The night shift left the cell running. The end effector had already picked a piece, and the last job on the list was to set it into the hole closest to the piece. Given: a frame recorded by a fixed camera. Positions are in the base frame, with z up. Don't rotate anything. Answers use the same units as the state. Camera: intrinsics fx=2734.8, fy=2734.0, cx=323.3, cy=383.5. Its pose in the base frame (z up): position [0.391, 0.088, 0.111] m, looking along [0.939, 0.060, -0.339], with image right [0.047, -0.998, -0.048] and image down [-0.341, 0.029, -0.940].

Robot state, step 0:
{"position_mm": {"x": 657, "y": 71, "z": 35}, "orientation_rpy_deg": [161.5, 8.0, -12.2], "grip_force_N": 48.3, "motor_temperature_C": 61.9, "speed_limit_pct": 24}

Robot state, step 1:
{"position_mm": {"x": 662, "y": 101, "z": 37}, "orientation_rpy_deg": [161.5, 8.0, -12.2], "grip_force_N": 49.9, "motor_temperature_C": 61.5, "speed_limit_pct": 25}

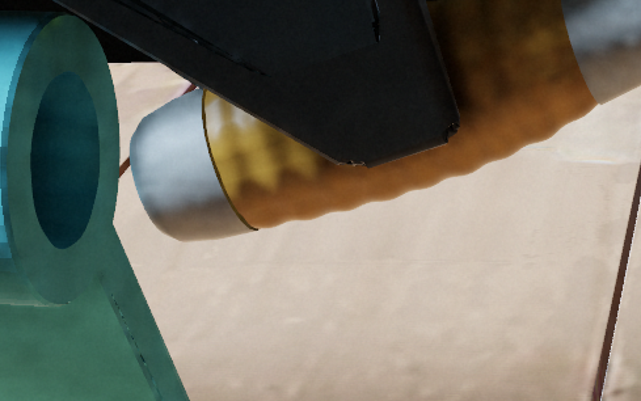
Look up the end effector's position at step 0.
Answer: {"x": 657, "y": 71, "z": 35}

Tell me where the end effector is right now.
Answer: {"x": 662, "y": 101, "z": 37}

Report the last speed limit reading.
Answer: 25%

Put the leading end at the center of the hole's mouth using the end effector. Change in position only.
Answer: {"x": 4, "y": 9, "z": 2}
